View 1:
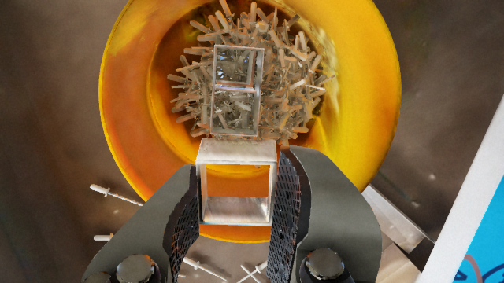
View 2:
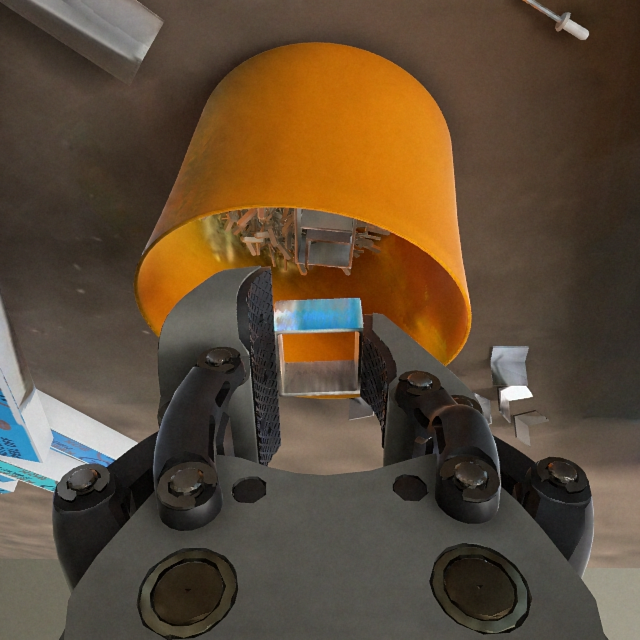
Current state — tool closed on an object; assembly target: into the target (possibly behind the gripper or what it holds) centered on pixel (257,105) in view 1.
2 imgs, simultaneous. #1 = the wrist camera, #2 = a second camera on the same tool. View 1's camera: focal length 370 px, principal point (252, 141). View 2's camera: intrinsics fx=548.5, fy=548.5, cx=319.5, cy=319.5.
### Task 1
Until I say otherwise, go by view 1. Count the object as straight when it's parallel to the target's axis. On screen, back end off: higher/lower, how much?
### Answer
Lower, 17°
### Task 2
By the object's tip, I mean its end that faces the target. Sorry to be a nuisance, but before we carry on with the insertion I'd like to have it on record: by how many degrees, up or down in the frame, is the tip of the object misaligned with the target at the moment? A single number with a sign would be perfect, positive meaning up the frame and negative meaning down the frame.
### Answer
+17°
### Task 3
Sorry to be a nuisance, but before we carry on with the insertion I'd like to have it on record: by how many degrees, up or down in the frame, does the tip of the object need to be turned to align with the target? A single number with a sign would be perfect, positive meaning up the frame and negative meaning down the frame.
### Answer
-17°
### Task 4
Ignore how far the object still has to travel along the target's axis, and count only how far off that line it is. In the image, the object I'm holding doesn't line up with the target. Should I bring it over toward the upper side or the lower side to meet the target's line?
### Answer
upper
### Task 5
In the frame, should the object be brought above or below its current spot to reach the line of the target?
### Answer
Above
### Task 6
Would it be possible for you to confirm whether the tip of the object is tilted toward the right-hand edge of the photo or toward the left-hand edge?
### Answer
It is tilted toward the right-hand edge.
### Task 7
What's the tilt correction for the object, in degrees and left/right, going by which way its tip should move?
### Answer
7° left
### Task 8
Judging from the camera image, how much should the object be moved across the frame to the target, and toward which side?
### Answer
8.9 mm toward the right
